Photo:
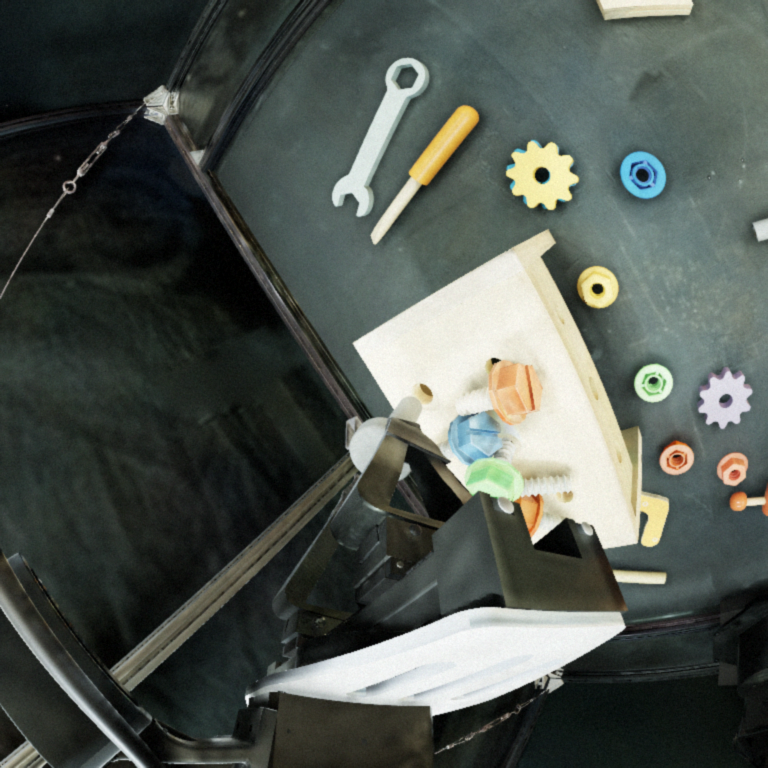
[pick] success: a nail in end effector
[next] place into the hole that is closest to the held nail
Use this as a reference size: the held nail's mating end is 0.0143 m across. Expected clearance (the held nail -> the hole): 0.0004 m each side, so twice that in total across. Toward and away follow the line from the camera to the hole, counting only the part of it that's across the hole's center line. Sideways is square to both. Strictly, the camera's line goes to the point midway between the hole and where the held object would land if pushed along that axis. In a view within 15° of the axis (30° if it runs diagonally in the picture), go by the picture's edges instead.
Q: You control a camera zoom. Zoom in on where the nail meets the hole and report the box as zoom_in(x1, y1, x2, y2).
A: zoom_in(360, 350, 460, 450)
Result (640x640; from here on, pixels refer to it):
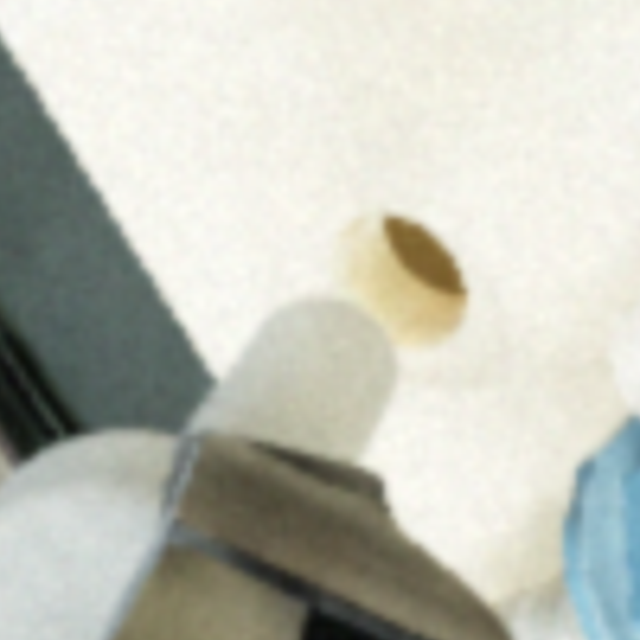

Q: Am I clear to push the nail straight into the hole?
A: Not yet. Tilt the nail's rear end 6 deg left and 13 deg away from the camera, pivoting on its leading end. Shift the nail 0.4 cm away from the camera. Then slide it straight in.

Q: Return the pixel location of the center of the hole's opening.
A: [397, 282]

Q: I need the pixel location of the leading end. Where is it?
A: [326, 362]

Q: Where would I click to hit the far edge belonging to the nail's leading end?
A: [283, 409]

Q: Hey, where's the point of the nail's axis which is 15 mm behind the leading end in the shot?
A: [280, 437]

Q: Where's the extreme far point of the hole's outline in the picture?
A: [357, 324]

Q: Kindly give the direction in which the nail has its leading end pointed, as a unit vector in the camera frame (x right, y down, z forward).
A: [0.33, -0.38, 0.86]

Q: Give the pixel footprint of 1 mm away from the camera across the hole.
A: 7.6

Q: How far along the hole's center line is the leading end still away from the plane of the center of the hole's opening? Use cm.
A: 2.0 cm

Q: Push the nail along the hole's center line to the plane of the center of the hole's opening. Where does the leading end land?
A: [423, 263]
